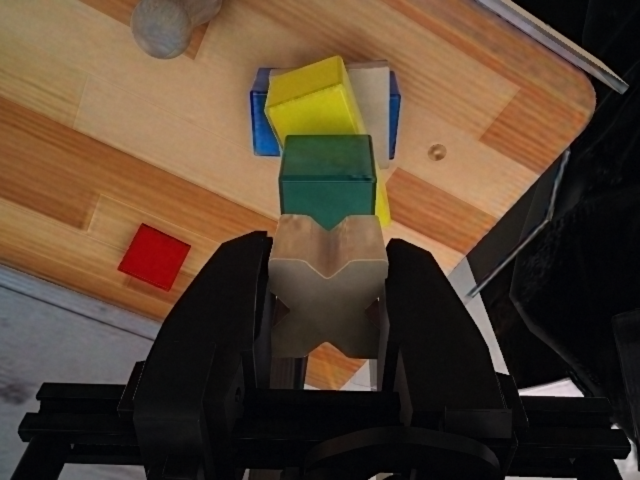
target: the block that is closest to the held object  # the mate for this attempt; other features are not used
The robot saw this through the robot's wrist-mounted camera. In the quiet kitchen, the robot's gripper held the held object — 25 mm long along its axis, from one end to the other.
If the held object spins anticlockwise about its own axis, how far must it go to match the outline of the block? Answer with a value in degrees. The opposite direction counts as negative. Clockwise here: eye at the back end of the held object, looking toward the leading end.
1

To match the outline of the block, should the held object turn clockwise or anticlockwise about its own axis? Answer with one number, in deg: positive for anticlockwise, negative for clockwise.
1

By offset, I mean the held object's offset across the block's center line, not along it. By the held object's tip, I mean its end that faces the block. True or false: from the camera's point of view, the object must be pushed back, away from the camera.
True

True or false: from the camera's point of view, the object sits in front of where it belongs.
True

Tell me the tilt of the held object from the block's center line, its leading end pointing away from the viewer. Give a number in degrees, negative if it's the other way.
13

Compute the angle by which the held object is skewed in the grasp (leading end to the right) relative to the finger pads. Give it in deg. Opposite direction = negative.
0
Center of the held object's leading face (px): (328, 259)
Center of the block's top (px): (327, 218)
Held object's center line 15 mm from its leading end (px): (327, 288)
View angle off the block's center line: 35 degrees
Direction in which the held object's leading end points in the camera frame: [0.02, -0.41, 0.91]
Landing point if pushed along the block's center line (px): (328, 192)
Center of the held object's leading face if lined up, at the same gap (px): (326, 287)
